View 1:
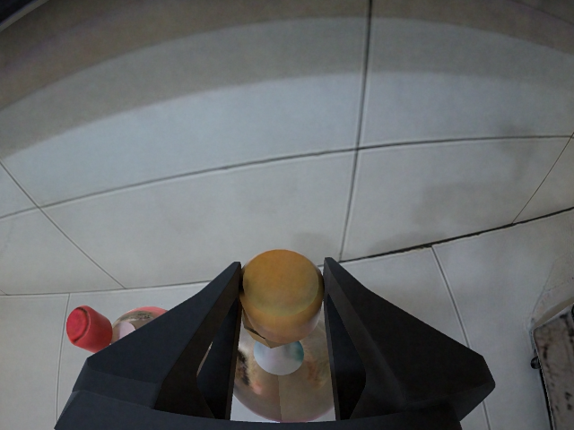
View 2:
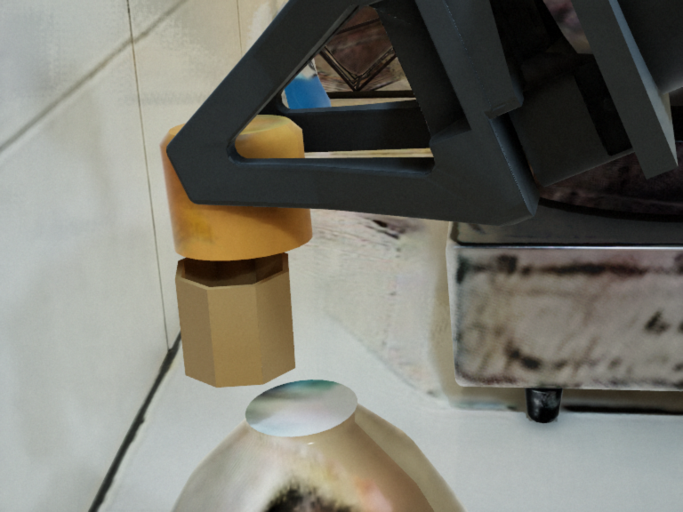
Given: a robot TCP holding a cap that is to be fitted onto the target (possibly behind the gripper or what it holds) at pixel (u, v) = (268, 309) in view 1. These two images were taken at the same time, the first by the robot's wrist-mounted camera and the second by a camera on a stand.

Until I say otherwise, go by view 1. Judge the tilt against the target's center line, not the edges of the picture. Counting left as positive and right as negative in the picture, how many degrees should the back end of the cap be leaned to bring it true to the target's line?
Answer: 6°

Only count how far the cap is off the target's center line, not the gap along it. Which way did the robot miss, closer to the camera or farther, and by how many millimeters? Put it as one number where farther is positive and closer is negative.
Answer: -3.1 mm

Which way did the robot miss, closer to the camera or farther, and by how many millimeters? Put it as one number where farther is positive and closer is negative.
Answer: -3.1 mm

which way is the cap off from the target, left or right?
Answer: right
